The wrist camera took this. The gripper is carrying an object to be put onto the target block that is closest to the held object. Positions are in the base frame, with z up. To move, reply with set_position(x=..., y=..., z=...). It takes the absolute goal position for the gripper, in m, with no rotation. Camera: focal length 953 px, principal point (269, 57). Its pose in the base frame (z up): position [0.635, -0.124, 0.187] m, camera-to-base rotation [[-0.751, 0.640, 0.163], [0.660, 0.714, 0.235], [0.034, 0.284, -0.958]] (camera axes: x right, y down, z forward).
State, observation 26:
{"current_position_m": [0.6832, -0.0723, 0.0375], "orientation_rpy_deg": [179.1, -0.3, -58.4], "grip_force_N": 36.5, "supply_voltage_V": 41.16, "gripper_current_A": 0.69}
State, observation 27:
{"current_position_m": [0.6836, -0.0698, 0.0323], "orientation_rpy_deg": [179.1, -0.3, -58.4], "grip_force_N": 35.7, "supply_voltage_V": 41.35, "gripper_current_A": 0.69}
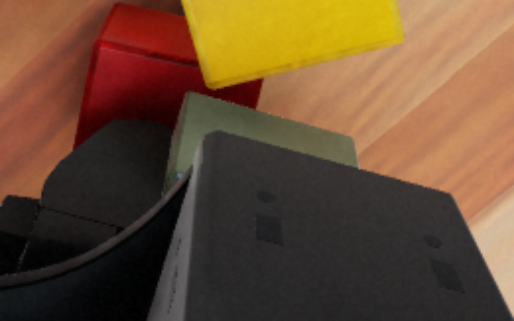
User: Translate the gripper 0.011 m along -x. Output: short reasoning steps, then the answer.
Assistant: Now at [0.6836, -0.0698, 0.0323]
Move by [-0.0110, 0.0000, 0.0000]
x: 0.6836 - 0.0110 = 0.6726
y: -0.0698 + 0.0000 = -0.0698
z: 0.0323 + 0.0000 = 0.0323
So: set_position(x=0.6726, y=-0.0698, z=0.0323)
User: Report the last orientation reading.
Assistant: [179.1, -0.3, -58.4]
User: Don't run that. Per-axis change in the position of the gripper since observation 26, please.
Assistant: [0.0004, 0.0025, -0.0052]
